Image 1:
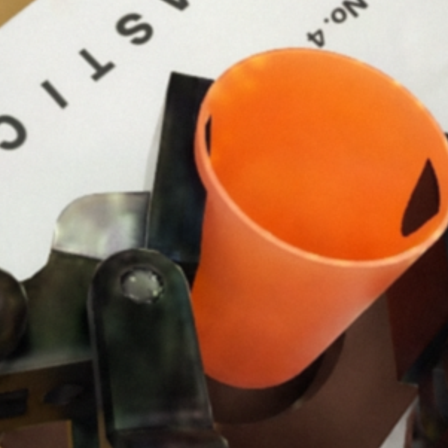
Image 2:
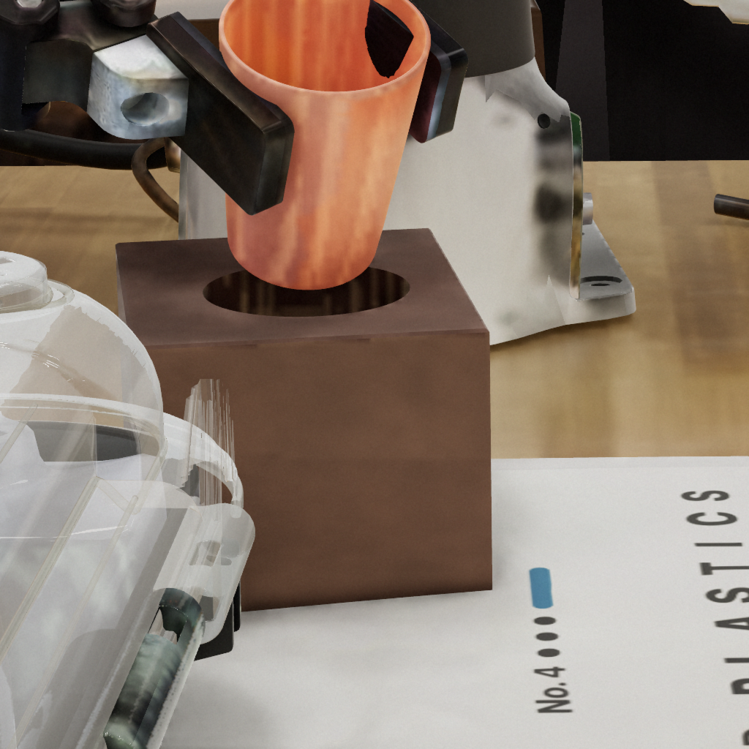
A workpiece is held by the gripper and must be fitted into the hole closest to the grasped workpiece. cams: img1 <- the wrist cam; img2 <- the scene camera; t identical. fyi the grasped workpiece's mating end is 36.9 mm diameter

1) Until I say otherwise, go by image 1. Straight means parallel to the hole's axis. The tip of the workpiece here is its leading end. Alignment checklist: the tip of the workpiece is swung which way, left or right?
left

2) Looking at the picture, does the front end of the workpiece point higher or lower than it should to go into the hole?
lower

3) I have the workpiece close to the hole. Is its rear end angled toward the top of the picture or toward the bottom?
Top

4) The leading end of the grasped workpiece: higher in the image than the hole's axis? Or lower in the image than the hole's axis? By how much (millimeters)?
Lower, 0.9 mm

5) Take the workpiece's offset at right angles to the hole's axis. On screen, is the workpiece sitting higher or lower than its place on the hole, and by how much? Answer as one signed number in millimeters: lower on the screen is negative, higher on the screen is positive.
-0.9 mm
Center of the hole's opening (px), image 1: (243, 316)
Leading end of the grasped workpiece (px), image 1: (246, 316)
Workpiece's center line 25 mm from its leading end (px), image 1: (282, 246)
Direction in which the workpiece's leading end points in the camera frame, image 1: [-0.27, 0.61, 0.74]
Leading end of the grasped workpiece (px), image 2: (301, 245)
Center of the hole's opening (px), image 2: (306, 289)
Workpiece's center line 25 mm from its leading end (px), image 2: (312, 145)
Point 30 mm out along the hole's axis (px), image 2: (302, 142)
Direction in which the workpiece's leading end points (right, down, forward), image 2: [-0.10, 0.75, 0.65]
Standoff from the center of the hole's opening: 8.9 mm
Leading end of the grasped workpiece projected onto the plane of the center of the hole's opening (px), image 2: (302, 288)
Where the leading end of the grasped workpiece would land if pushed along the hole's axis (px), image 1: (244, 321)
